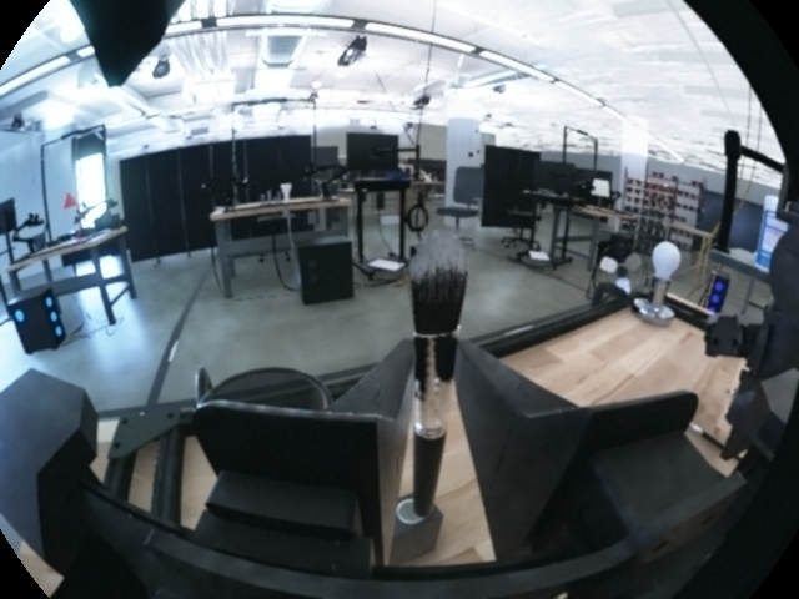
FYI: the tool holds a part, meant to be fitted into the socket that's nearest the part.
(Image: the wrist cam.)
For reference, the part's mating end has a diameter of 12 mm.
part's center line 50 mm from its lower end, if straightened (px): (428, 460)
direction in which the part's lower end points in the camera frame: [0.00, 0.92, 0.39]
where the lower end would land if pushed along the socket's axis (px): (422, 514)

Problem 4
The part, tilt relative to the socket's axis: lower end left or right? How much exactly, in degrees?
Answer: right, 1°
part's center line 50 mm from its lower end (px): (427, 462)
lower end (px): (422, 513)
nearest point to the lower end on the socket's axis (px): (411, 509)
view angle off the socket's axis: 29°

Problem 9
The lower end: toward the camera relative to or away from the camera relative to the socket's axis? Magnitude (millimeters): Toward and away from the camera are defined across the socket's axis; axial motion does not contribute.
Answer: toward, 2 mm
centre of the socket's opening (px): (411, 511)
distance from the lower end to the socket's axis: 6 mm
